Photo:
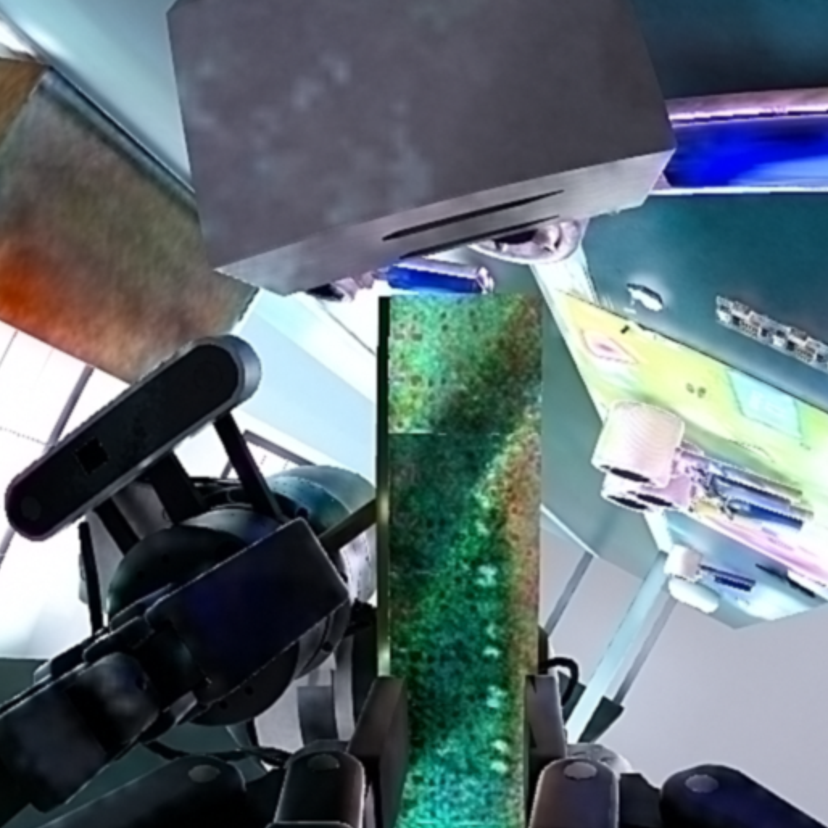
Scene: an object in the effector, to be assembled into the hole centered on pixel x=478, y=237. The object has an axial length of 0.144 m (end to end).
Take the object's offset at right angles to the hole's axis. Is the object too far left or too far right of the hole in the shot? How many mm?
Left, 7 mm
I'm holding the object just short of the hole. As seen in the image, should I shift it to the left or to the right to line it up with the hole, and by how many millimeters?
To the right, 7 mm
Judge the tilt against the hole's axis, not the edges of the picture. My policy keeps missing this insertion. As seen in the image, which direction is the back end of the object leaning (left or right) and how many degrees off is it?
Left, 14 degrees
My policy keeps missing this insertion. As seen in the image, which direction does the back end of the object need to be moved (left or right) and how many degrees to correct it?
Right, 14 degrees
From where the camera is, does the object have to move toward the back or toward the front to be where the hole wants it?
back
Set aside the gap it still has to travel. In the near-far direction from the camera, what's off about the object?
It's too near the camera.
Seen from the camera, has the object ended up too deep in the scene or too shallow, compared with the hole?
Too shallow
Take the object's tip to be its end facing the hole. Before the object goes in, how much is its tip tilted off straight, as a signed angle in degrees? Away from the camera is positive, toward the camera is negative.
+3°
